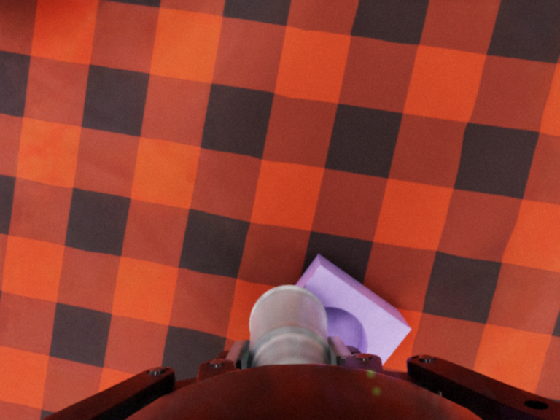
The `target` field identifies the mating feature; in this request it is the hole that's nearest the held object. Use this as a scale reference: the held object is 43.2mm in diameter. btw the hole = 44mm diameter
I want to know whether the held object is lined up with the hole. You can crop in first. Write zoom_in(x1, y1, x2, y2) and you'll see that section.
zoom_in(170, 170, 420, 420)
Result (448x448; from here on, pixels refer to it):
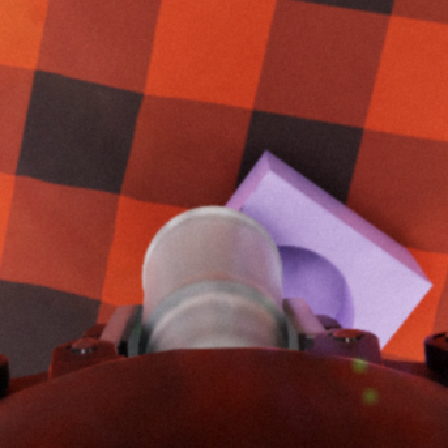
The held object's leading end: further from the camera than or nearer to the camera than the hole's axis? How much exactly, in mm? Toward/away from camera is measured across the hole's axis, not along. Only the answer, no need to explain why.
15.3 mm nearer
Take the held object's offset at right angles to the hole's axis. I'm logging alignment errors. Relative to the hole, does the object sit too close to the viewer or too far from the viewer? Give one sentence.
It sits too close to the viewer.
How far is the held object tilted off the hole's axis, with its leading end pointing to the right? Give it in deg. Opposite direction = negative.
-4
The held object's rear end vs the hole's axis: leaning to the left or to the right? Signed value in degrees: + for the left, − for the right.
-4
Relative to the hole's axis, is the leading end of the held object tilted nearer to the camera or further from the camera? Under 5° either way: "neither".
neither
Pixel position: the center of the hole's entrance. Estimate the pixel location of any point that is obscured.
[285, 312]
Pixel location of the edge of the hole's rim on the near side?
[284, 245]
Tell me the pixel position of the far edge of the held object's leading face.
[213, 339]
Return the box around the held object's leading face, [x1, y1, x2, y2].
[143, 205, 281, 339]
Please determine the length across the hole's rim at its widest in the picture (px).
138
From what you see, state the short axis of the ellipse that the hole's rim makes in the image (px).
131
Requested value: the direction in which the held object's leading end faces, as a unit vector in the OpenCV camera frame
[0.00, -0.09, 1.00]
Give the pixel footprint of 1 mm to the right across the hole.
3.2
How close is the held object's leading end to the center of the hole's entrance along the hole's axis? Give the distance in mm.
6.2 mm
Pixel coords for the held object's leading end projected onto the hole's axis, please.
[286, 321]
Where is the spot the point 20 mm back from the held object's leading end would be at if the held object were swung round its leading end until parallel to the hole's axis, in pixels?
[208, 301]
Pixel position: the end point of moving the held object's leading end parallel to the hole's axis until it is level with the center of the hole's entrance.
[213, 264]
